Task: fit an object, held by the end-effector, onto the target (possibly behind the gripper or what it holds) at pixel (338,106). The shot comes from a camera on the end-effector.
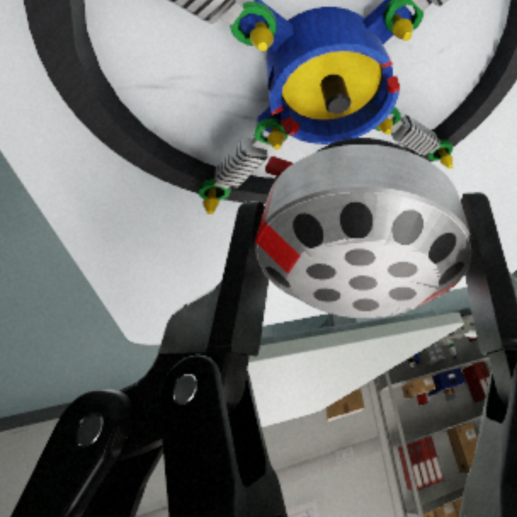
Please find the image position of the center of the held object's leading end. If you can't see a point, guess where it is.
(363, 187)

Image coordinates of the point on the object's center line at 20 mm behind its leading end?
(363, 235)

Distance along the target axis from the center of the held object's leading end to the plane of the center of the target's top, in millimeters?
43.8 mm

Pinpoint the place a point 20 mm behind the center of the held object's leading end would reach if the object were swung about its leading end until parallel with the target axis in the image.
(378, 239)

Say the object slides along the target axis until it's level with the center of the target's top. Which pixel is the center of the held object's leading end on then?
(338, 105)

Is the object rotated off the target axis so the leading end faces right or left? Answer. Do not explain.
right

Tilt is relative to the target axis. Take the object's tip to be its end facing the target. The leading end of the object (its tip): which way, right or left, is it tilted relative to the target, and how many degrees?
Right, 12°

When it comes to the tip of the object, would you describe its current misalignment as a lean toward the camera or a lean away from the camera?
Away

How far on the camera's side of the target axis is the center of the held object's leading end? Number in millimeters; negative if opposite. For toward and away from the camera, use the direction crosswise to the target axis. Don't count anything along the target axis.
0.1

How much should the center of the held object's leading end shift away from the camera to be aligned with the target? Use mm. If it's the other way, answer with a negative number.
0.1

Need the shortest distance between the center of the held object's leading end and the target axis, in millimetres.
0.1

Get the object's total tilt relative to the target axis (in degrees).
17
